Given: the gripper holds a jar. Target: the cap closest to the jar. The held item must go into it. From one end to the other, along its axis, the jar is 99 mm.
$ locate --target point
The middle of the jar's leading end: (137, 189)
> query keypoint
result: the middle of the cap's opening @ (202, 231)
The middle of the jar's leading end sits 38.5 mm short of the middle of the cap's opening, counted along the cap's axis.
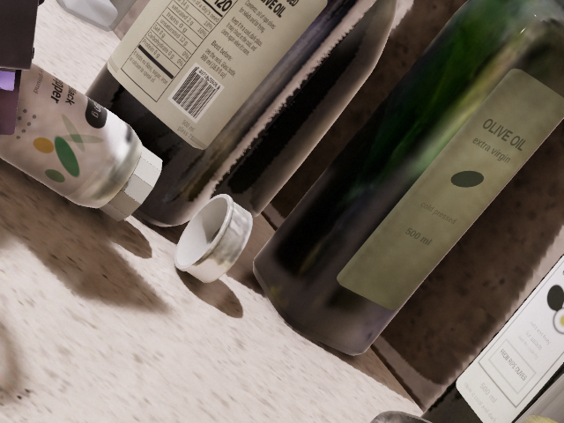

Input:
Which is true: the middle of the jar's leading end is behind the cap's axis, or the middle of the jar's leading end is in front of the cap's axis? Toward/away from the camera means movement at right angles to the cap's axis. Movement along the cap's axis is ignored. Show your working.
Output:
Leading end at (137, 189), cap at (202, 231)
Gap along the axis ≈ 38.5 mm
Pushed straight in, it lands at (199, 232)
Its miss has a component of 1.9 px away from the viewer
Scale that way ≈ 0.78 px/mm
Offset = 1.9 / 0.78 = 2.4 mm
=> Behind
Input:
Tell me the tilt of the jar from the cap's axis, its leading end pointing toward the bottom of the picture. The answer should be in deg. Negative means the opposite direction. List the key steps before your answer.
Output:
Leading end at (137, 189)
50 mm back along its center line: (54, 129)
If it were straight, that would be at (54, 130)
The difference has a component of 1.2 px toward the top of the picture
At about 2.16 px/mm, that's 1.2 / 2.16 = 0.6 mm
Its back end leans asin(0.6 / 50) = 1° that way, so its leading end points toward the bottom of the picture
=> 1
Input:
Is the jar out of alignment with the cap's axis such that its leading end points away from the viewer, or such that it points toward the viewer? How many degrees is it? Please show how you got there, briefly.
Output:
If it were straight, the jar would be seen about 70° from end-on
It's seen about 71° from end-on
Its back end leans 71 - 70 = 1° away from the viewer, so its leading end points toward the viewer
=> Toward, 1°
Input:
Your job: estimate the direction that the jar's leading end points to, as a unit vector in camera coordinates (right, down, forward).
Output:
[0.75, 0.55, 0.37]
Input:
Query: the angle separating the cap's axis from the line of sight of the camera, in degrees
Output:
68°
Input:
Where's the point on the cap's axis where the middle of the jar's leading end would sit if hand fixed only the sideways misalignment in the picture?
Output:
(140, 187)
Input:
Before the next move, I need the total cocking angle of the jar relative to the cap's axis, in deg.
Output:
1°
